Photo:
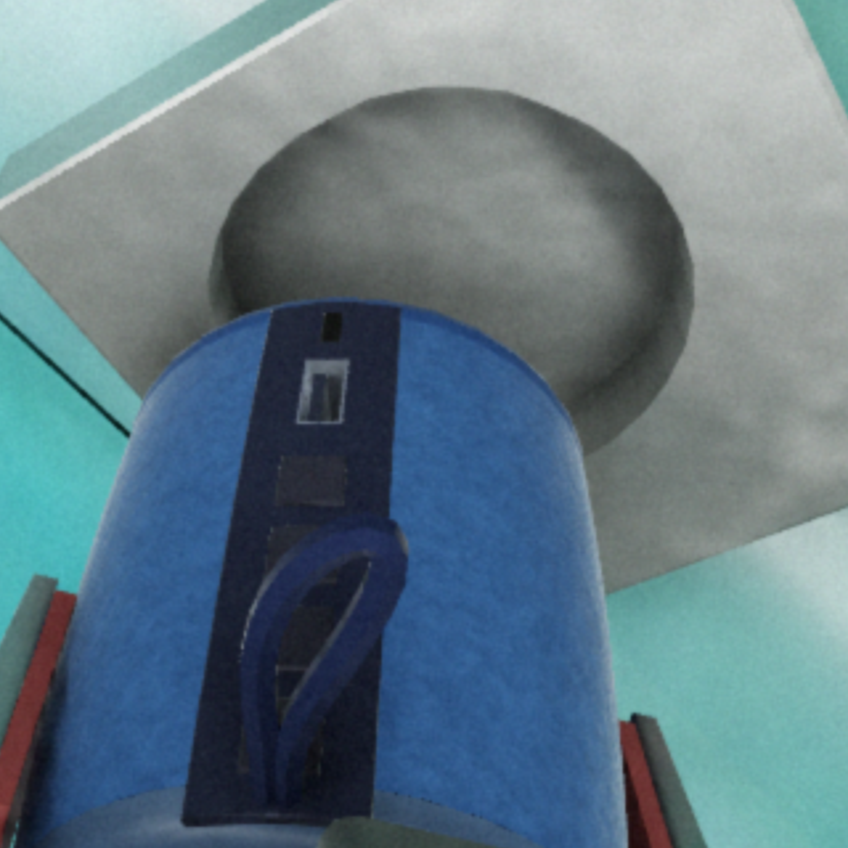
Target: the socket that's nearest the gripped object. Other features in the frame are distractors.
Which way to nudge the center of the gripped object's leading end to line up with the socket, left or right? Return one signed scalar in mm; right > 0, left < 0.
13.8
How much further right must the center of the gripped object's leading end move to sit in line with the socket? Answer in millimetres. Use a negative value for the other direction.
13.8
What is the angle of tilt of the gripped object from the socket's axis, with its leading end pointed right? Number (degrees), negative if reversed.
0.5
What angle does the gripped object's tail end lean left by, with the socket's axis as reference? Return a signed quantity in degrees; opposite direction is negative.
0.5
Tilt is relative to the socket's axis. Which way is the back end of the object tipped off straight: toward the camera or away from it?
The back end is tipped away from the camera.
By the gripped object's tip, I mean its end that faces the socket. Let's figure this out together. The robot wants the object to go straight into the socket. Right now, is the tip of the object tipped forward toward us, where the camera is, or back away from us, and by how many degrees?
Forward toward us, 3.3 degrees.
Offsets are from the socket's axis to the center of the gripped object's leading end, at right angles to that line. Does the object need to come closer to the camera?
Yes.
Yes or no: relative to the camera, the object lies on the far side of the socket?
Yes
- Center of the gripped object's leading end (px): [355, 470]
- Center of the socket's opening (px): [447, 310]
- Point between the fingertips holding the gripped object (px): [328, 718]
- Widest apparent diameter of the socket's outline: 485 px
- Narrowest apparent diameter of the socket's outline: 402 px
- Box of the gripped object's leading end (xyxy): [134, 294, 580, 614]
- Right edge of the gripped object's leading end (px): [580, 482]
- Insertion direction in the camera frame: [0.08, -0.58, 0.81]
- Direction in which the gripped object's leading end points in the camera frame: [0.08, -0.63, 0.77]
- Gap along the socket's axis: 8.0 mm
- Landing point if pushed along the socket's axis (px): [357, 439]
